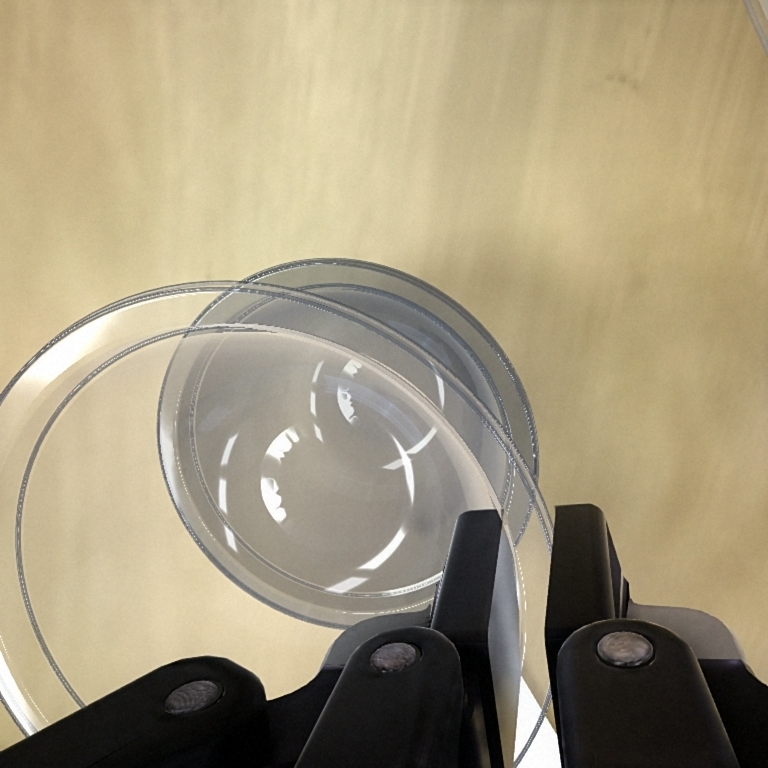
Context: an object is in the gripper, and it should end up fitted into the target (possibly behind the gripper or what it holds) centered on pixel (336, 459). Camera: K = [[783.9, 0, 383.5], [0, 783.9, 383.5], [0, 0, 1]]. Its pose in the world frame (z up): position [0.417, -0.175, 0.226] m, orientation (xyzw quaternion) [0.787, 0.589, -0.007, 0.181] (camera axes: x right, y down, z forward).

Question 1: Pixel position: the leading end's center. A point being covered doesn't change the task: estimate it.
(327,485)
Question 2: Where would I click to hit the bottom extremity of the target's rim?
(338,612)
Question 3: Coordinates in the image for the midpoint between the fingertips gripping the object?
(526,566)
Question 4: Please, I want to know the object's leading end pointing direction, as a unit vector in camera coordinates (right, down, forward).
[0.19, -0.21, 0.96]
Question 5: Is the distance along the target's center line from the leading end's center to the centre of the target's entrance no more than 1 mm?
No
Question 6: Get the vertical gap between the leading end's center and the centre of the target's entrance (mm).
21.4
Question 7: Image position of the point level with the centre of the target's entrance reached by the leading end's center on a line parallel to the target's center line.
(353,450)
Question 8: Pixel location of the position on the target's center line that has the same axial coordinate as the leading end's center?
(308,494)
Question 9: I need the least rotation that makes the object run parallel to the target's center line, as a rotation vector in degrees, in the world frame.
[3, 3, 0]
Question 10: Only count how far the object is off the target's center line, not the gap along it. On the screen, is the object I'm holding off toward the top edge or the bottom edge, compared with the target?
top
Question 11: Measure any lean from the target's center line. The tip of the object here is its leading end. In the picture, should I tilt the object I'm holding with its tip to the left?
No
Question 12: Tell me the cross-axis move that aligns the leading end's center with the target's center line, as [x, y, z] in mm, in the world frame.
[1.1, -5.0, 0.0]
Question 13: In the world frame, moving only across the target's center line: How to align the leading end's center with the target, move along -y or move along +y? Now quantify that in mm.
5.0 mm -y
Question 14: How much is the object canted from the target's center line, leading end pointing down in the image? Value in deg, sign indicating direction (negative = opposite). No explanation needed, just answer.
4
